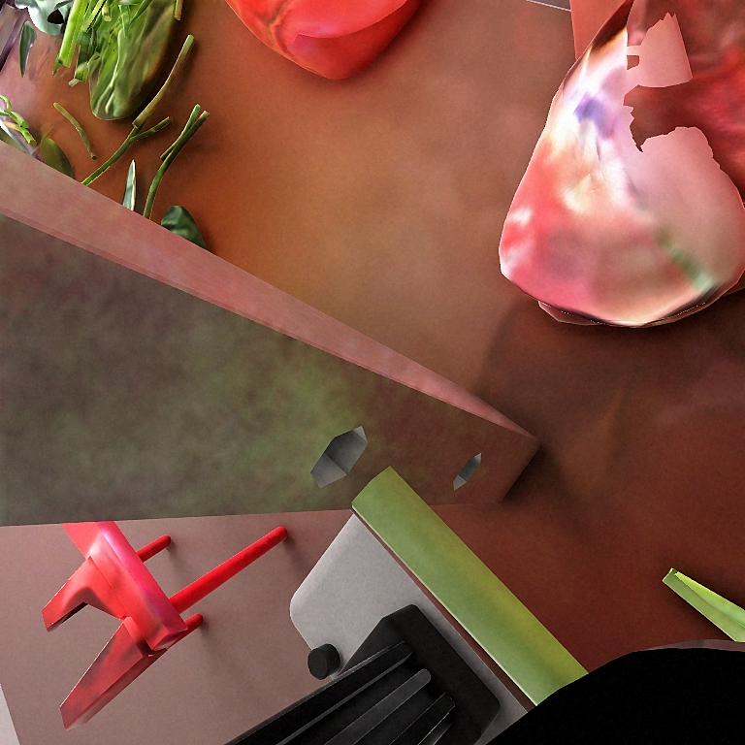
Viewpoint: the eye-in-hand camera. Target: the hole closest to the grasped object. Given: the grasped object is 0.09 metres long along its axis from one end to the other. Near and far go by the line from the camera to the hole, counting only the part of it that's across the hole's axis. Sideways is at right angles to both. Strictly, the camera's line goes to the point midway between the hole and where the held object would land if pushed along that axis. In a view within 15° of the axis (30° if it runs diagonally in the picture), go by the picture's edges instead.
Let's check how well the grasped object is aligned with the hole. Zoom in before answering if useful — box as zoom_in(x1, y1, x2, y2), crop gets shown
zoom_in(220, 330, 580, 690)
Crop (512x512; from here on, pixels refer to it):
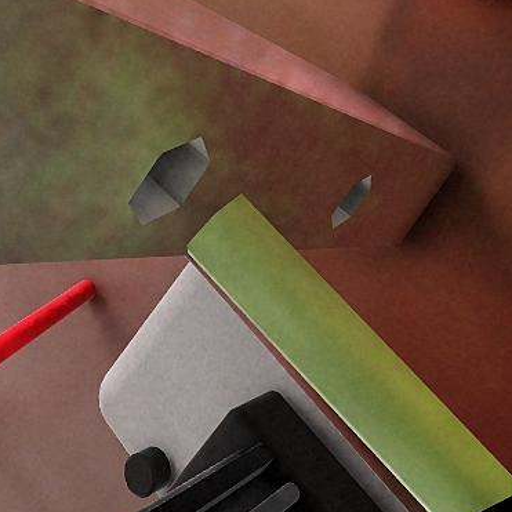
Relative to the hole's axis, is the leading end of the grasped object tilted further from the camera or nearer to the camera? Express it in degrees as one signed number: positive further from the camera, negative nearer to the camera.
-15
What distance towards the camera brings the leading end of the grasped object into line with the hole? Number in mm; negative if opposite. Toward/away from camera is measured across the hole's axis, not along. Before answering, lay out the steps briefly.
Leading end at [213, 222], hole at [171, 181]
Gap along the axis ≈ 6.1 mm
Pushed straight in, it lands at [171, 183]
Its miss has a component of 1.2 px further from the camera
Scale that way ≈ 4.66 px/mm
Offset = 1.2 / 4.66 = 0.3 mm
So: 0.3
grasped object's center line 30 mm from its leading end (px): [457, 494]
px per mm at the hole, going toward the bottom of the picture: 10.3
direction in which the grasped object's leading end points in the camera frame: [-0.67, -0.68, 0.29]
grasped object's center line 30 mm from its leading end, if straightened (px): [490, 483]
